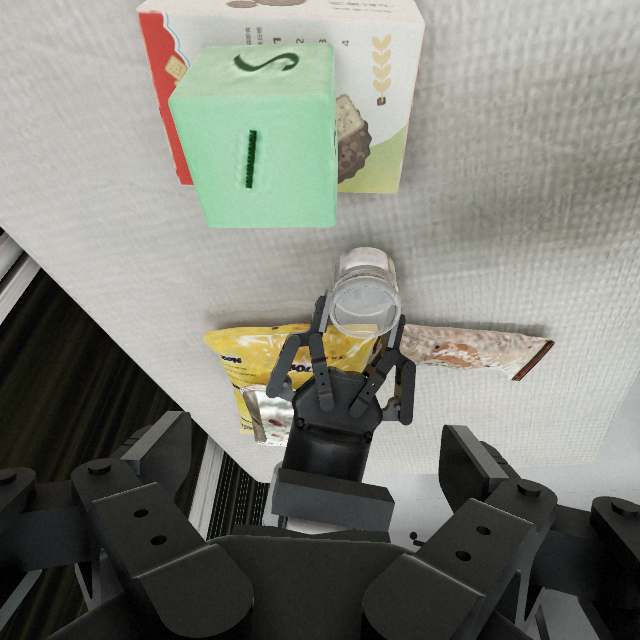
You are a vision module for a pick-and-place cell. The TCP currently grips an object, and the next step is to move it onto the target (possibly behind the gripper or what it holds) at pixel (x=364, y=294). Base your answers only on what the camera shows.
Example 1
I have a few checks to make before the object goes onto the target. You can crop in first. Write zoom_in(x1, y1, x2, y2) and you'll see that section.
zoom_in(320, 250, 440, 370)
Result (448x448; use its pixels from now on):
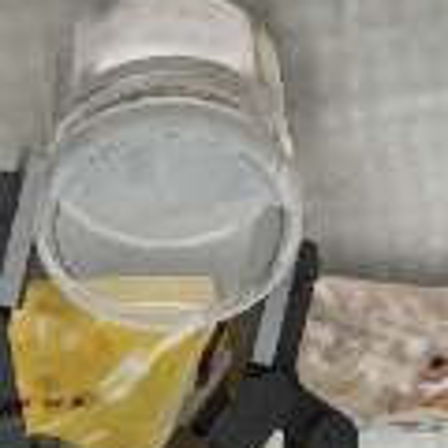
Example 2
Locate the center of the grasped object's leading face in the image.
(166, 211)
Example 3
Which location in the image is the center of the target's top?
(167, 167)
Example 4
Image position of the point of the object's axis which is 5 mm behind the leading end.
(167, 223)
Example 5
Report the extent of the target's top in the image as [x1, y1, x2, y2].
[45, 75, 292, 249]
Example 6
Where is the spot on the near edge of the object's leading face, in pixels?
(162, 95)
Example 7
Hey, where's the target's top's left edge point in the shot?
(43, 172)
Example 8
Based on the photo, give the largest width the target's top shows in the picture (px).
247
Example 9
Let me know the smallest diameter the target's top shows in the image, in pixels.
174
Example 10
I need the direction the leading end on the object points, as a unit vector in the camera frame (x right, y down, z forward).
[0.05, -0.61, 0.79]
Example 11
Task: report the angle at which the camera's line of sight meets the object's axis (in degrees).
36
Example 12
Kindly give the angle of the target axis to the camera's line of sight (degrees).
45
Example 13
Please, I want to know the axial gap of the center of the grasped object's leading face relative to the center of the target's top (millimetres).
14.4
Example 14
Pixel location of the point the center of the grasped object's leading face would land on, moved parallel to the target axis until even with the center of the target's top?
(165, 167)
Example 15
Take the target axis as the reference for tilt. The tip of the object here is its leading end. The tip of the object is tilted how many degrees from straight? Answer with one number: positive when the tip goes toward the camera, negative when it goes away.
-11°
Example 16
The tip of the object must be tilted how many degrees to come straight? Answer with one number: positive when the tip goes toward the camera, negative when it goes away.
+11°
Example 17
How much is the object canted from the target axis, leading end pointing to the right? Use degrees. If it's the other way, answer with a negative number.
-1
